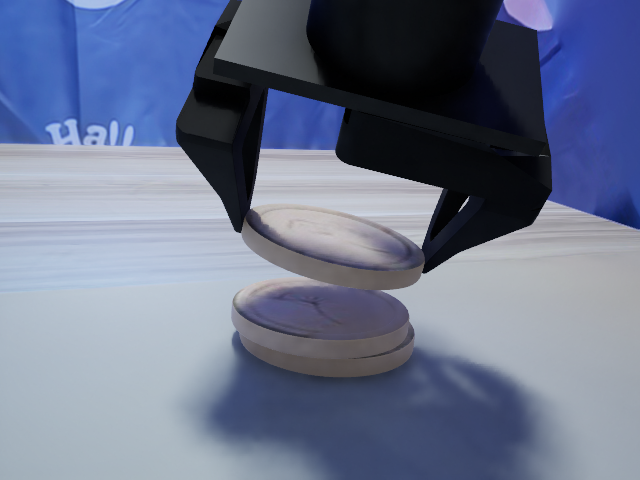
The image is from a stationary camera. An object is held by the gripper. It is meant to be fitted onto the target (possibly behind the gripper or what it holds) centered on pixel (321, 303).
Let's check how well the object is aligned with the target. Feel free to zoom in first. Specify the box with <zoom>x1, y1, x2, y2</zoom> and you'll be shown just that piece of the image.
<zoom>160, 90, 480, 410</zoom>
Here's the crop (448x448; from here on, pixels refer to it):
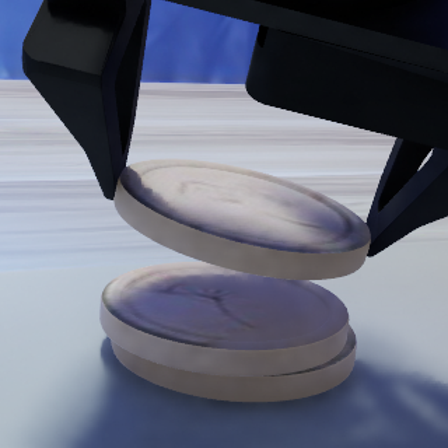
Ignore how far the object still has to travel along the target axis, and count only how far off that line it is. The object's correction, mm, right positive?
-2.4 mm
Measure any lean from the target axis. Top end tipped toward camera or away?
toward
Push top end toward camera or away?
away
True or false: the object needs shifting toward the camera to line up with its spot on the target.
False
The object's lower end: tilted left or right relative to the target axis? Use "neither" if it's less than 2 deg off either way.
Left
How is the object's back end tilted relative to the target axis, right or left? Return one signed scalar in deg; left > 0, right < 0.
-9
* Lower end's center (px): [239, 227]
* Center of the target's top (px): [225, 299]
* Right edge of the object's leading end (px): [364, 256]
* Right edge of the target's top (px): [349, 310]
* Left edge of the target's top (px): [102, 288]
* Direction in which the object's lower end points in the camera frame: [-0.23, 0.93, 0.29]
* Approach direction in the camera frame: [-0.08, 0.96, 0.26]
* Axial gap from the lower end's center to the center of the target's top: 25.4 mm
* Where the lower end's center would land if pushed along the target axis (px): [232, 305]
